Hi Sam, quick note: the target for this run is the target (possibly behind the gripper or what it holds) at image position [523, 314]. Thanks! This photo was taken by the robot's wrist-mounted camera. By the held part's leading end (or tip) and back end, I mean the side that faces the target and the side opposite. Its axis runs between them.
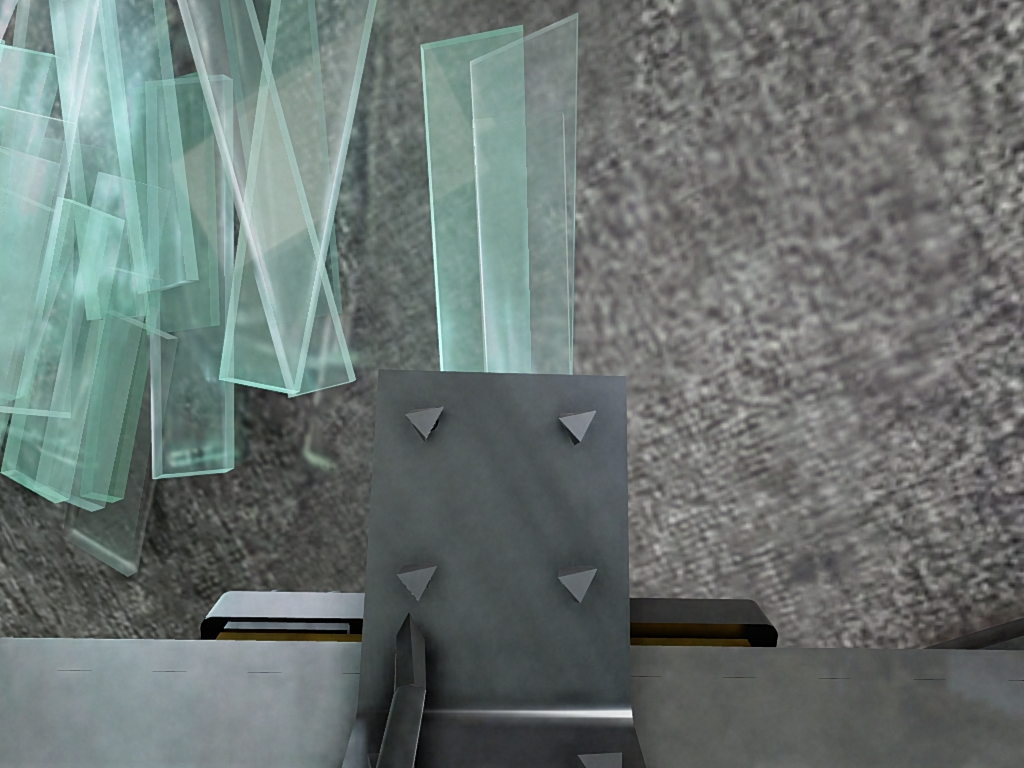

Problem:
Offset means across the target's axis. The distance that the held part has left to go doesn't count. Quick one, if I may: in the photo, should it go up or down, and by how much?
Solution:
Down, 4.6 mm
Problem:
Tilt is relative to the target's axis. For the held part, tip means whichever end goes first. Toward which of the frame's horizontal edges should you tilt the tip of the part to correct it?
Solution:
Toward the top edge
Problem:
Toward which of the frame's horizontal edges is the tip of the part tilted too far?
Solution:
Toward the bottom edge
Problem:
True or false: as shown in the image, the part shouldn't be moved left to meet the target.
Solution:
True
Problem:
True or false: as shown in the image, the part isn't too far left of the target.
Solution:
False
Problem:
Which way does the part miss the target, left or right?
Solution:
left
